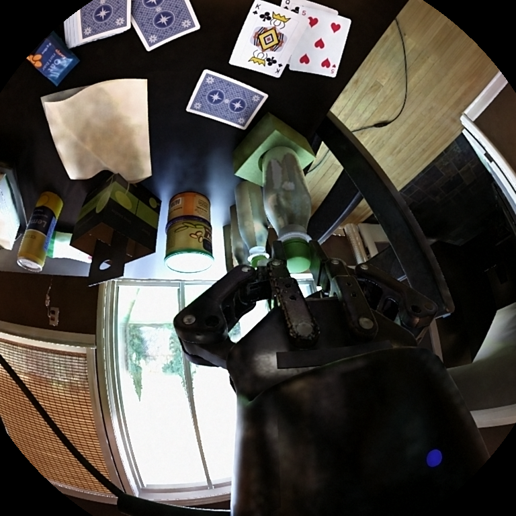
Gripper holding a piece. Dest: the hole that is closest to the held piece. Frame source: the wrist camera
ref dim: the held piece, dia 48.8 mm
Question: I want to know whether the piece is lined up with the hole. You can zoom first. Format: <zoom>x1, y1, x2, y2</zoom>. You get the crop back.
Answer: <zoom>180, 100, 380, 300</zoom>
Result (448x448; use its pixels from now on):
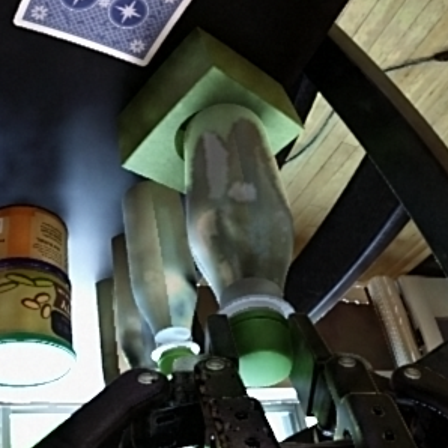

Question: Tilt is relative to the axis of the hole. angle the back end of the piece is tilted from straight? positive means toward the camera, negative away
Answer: +14°

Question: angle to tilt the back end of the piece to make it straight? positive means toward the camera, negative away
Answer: -14°

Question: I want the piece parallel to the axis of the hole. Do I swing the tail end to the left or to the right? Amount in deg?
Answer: right, 4°

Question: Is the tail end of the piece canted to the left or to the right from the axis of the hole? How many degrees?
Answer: left, 4°

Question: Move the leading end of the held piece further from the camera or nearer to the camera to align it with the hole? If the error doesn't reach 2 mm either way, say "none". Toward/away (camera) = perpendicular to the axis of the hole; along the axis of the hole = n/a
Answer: further

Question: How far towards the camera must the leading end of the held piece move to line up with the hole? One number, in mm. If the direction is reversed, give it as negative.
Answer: -3.0
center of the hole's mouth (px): (215, 138)
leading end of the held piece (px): (225, 140)
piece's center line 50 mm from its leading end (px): (233, 185)
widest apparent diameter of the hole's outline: 82 px
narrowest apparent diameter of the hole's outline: 60 px
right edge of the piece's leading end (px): (265, 130)
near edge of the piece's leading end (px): (214, 104)
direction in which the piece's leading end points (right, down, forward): [0.00, -0.81, 0.59]
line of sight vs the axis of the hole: 41°
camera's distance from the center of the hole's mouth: 29.7 cm
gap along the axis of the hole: 7.4 mm
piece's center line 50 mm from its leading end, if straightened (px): (245, 199)
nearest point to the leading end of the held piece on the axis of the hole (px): (217, 146)
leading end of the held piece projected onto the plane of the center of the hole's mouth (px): (222, 132)
